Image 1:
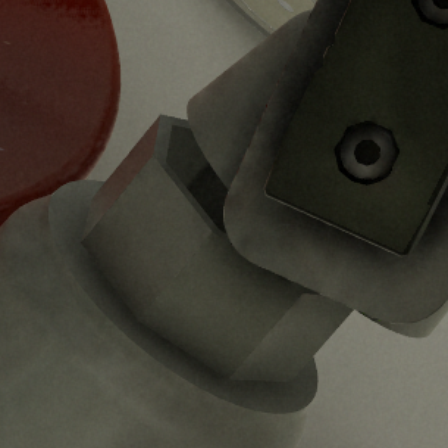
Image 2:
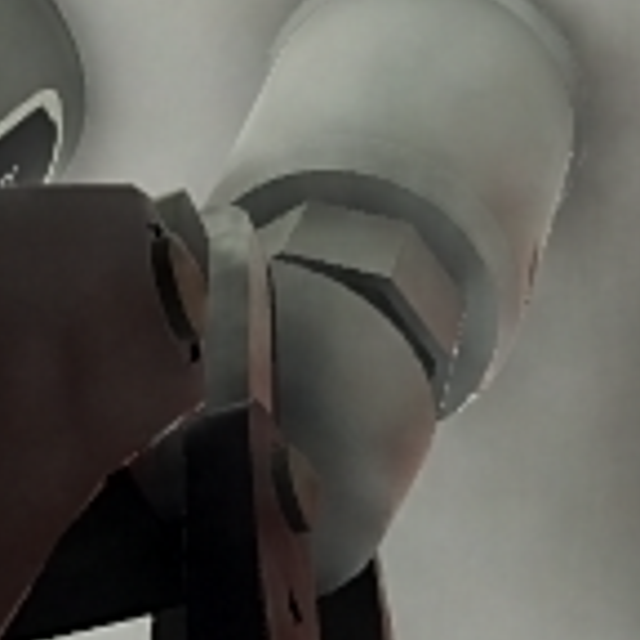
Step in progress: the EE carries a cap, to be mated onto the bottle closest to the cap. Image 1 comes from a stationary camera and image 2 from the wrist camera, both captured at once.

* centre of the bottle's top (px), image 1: (261,206)
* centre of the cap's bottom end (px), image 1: (313,214)
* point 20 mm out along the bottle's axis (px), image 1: (390,53)
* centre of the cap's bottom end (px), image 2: (267,398)
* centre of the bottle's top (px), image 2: (316,374)
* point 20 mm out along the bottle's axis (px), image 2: (262,498)
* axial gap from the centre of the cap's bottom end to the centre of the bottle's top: 2.9 mm
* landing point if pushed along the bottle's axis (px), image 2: (274,382)
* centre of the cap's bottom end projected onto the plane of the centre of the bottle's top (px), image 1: (295,235)
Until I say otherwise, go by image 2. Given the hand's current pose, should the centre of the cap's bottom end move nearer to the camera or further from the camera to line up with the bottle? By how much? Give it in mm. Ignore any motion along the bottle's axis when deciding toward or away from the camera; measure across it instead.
nearer, 2.8 mm
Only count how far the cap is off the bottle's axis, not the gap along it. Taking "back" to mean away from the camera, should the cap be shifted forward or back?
forward
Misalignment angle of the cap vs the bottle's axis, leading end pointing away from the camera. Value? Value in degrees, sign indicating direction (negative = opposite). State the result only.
-6
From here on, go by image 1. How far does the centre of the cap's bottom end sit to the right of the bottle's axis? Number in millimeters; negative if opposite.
4.3
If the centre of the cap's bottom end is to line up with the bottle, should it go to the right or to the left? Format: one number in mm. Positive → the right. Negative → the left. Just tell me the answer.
-4.3
